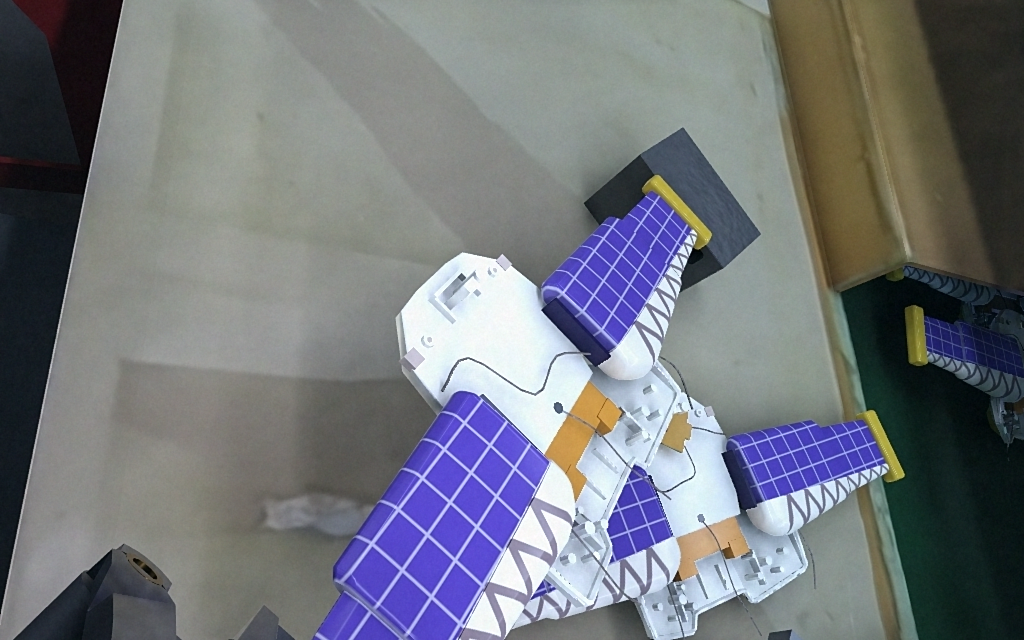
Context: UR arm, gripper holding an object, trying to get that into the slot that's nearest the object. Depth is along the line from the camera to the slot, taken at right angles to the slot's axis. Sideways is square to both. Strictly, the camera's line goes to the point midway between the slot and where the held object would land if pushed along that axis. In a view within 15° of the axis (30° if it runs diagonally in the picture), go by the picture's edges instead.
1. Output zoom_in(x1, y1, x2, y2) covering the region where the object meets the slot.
zoom_in(440, 0, 840, 400)
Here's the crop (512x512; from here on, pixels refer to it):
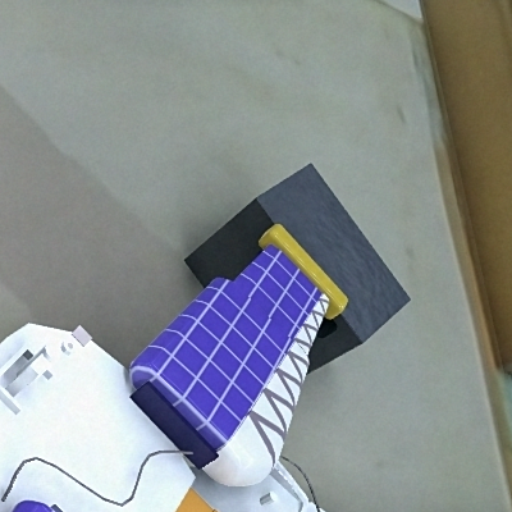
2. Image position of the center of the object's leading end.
[307, 266]
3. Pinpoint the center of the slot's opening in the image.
[297, 290]
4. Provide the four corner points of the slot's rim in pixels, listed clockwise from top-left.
[255, 252], [273, 238], [339, 328], [319, 340]
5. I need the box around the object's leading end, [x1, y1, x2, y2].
[263, 220, 350, 310]
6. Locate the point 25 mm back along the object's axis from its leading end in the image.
[288, 295]
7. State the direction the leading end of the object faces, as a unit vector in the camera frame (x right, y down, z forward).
[0.43, -0.53, 0.73]
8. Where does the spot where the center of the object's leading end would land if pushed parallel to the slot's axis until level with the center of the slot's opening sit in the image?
[317, 258]
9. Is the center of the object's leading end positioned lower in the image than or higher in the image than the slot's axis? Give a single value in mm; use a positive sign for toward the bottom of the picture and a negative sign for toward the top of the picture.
-5.0
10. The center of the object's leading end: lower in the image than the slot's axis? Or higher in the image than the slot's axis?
Higher
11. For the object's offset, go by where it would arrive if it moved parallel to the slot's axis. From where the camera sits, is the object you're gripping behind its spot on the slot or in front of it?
In front
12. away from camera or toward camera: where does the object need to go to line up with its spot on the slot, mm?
away from camera, 17.1 mm
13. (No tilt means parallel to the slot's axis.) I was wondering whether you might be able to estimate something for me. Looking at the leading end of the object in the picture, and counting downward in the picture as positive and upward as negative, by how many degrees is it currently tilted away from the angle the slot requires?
-10.2°
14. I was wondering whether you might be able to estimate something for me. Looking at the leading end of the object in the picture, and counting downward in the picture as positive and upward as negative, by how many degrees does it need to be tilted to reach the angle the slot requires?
+10.2°
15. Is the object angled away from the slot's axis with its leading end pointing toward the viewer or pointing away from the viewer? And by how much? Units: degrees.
12.1° away
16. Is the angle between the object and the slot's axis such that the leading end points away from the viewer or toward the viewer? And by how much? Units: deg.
12.1° away
